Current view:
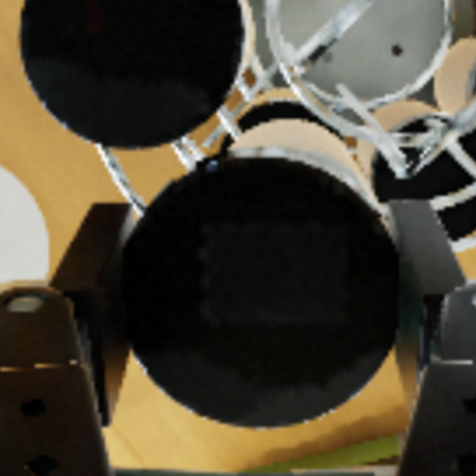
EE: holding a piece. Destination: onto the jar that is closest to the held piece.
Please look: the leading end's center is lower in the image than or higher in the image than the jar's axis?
Higher
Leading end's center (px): [261, 278]
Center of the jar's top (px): [289, 246]
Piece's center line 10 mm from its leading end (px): [259, 295]
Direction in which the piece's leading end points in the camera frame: [0.04, -0.04, 1.00]
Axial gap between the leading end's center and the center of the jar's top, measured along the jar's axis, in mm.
Unclear when looking along the axis: probably 27 to 47 mm. A look from the side would help.
